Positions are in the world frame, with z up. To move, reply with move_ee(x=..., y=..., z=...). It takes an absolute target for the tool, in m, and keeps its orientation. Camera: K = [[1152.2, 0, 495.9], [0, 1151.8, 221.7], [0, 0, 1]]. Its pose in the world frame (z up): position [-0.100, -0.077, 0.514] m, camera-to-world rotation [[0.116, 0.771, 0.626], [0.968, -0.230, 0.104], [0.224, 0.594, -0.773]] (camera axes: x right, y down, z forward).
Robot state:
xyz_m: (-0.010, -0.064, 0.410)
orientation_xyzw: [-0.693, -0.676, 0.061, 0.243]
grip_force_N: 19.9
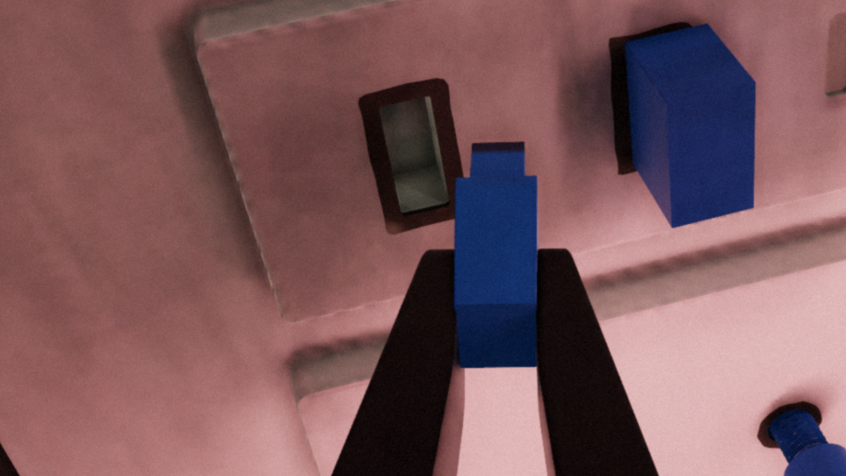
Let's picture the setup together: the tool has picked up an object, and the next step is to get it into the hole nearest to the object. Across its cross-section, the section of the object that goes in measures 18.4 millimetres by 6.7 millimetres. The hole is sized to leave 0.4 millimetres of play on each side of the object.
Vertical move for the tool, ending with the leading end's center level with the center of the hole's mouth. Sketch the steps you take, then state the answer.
Now at (-0.010, -0.064, 0.410)
Move by (0.000, 0.000, -0.017)
x: -0.010 + 0.000 = -0.010
y: -0.064 + 0.000 = -0.064
z: 0.410 - 0.017 = 0.393
Answer: move_ee(x=-0.010, y=-0.064, z=0.393)

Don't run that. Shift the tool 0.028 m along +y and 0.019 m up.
move_ee(x=-0.010, y=-0.036, z=0.429)
